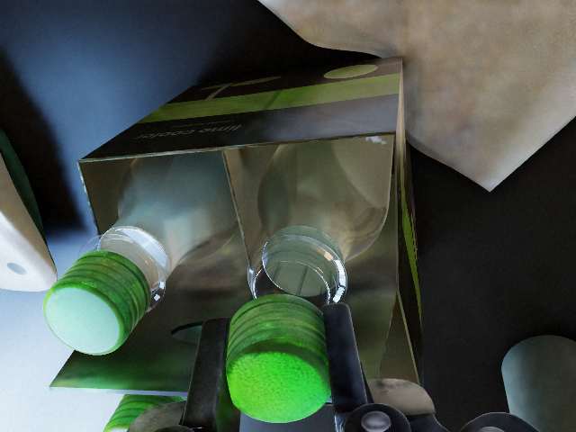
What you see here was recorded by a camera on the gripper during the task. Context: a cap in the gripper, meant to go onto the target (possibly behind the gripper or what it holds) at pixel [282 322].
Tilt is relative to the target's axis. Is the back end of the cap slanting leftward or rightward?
It slants rightward.
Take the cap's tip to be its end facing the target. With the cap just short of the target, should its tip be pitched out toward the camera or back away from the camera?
Out toward the camera
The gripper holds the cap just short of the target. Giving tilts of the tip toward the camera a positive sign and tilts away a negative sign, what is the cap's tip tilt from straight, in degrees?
-3.9°
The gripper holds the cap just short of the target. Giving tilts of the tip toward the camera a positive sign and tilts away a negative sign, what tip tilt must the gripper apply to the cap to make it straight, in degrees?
+3.9°
